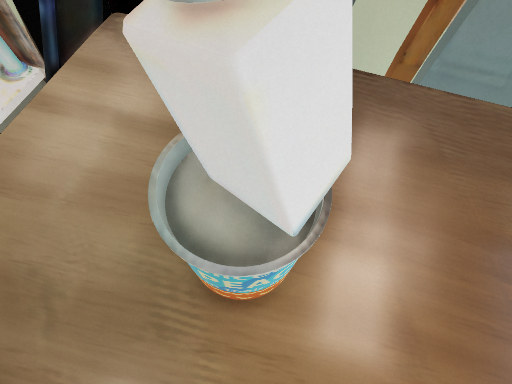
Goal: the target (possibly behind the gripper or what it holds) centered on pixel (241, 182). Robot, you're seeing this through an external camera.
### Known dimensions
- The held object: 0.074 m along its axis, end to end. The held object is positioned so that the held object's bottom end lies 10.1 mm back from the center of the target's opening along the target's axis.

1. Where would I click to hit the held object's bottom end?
(278, 168)
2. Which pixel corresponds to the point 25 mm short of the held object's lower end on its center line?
(265, 119)
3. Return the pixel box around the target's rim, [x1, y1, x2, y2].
[156, 118, 323, 266]
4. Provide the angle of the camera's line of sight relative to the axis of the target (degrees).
29
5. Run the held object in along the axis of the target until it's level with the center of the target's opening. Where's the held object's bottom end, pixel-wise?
(275, 183)
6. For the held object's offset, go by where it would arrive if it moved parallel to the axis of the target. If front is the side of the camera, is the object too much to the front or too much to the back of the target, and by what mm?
Too much to the back, 1.3 mm.
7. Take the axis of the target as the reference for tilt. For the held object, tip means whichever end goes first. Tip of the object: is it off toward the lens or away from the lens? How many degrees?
Away from the lens, 2°
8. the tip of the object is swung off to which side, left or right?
right
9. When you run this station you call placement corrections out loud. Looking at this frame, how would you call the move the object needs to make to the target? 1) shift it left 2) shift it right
1
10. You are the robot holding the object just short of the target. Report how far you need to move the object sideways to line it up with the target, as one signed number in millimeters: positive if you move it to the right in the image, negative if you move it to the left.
-12.6 mm
